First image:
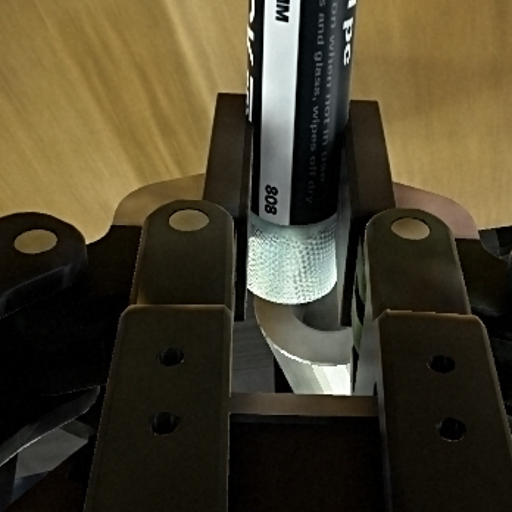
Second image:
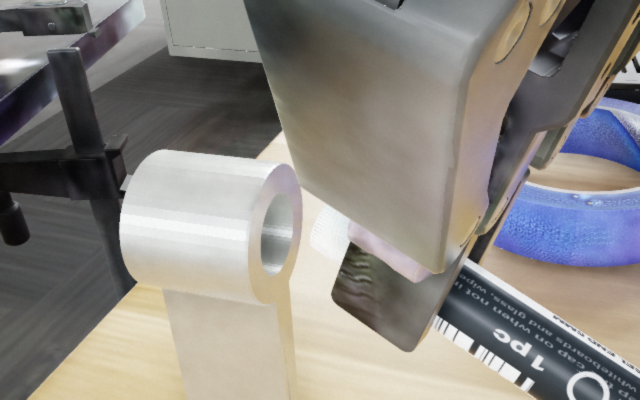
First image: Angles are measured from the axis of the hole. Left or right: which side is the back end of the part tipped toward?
Right
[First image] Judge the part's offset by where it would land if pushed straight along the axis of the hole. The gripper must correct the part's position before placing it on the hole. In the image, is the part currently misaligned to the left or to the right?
To the left
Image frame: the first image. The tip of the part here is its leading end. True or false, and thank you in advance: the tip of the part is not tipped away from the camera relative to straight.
True
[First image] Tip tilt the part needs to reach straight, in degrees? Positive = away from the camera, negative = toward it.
+15.7°
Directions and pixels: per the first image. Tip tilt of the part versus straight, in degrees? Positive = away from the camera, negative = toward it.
-15.7°
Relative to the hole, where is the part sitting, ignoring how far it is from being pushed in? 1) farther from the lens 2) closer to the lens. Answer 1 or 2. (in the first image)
2
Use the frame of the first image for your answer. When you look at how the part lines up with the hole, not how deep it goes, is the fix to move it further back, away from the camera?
Yes
